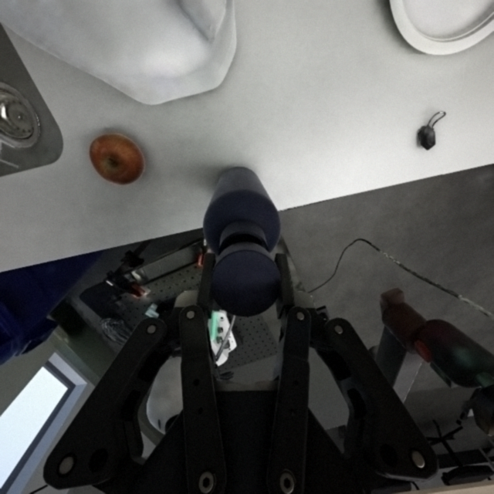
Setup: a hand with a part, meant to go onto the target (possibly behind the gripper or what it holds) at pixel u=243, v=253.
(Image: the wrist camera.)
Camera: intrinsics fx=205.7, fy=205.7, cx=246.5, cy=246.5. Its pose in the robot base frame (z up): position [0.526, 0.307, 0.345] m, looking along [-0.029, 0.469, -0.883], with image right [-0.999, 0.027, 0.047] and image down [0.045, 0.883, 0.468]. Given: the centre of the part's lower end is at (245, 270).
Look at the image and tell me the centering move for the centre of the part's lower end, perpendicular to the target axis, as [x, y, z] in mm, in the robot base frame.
[0.3, -8.6, 0.0]
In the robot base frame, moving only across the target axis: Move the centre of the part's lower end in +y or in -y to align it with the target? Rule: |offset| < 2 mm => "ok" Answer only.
-y
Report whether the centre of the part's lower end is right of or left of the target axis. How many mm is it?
0.1 mm right
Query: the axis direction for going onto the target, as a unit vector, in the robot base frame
[0.00, 0.00, -1.00]
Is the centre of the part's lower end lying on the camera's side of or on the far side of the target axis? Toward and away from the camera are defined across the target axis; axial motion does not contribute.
Far side
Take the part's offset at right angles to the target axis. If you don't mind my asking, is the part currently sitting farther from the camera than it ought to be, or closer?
farther
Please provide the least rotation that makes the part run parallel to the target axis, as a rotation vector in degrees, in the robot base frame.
[-16, -1, 0]
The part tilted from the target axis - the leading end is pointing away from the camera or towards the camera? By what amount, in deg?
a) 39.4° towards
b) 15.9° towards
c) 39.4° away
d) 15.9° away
d
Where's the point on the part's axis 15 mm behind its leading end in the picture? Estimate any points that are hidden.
(245, 278)
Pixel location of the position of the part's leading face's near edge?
(243, 241)
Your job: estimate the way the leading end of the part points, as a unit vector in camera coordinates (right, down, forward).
[-0.03, -0.21, 0.98]
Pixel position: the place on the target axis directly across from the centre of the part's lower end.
(244, 260)
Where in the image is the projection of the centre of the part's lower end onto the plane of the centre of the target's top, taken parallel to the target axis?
(244, 263)
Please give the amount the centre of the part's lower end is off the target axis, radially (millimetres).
8.6
